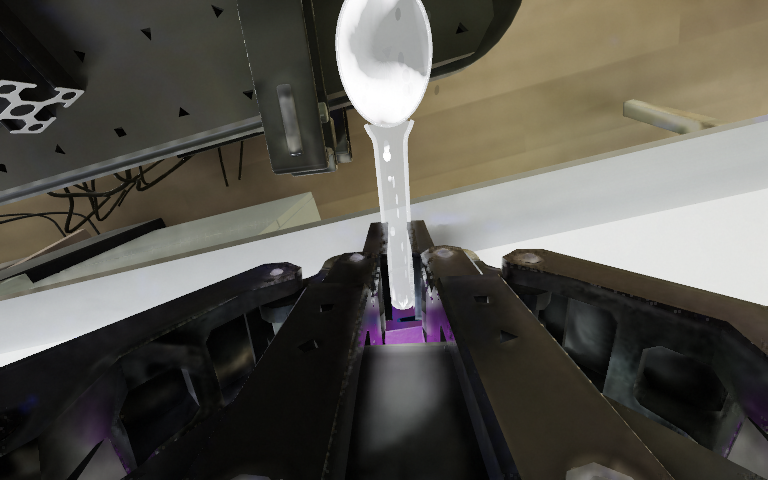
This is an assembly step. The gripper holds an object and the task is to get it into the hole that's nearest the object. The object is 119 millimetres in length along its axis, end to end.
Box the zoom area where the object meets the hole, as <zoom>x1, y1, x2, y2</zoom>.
<zoom>350, 230, 480, 360</zoom>
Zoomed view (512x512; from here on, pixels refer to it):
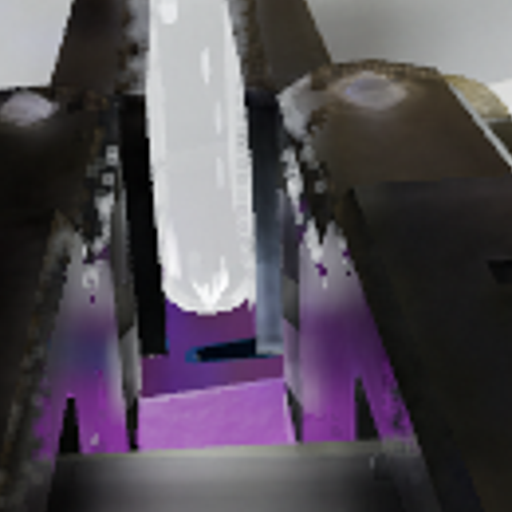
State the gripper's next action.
Tilt the object's rear end 5° left and 15° to the far side, pivoting on its leading end. Shift the object 3.2 mm right and 2.0 mm to the near side. Then guide it straight in.
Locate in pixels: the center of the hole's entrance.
(246, 349)
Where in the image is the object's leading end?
(210, 308)
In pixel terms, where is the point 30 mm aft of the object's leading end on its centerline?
(195, 108)
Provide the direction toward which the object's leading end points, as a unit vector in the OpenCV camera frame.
[0.09, 0.82, 0.56]
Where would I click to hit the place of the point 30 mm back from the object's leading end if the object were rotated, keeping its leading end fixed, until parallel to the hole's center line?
(164, 77)
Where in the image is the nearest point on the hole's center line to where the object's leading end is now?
(239, 312)
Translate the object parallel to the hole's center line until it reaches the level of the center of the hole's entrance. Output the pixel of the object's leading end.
(218, 345)
